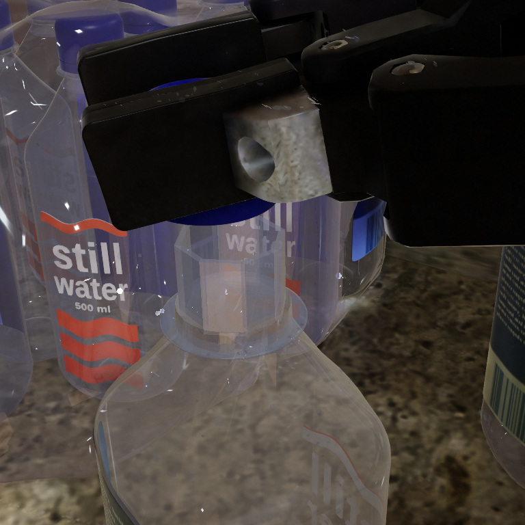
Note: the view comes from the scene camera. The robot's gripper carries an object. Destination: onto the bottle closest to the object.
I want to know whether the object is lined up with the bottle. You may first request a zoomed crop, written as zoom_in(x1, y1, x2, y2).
zoom_in(80, 120, 350, 390)
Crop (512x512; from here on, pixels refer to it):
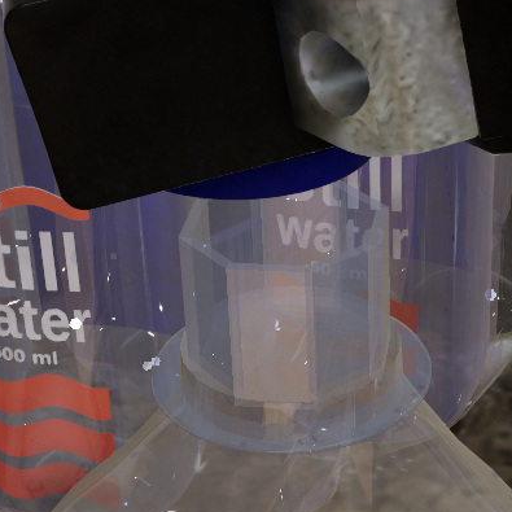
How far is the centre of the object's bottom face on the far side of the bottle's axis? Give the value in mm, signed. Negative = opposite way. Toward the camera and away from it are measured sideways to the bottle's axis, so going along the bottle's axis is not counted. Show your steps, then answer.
Lower end at (246, 138), bottle at (285, 221)
Gap along the axis ≈ 10.4 mm
Pushed straight on, it lands at (251, 223)
Its miss has a component of 0.6 px to the near side
Scale that way ≈ 4.17 px/mm
Offset = 0.6 / 4.17 = 0.1 mm
Answer: -0.1
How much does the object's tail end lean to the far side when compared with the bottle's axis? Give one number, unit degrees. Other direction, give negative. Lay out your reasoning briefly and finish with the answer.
If it were straight, the object would be seen about 65° from end-on
It's seen about 65° from end-on
Its tail end leans 65 - 65 = 0°
Answer: 0
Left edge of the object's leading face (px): (110, 144)
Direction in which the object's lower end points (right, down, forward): [0.02, 0.87, 0.50]
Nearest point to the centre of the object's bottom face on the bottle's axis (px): (281, 136)
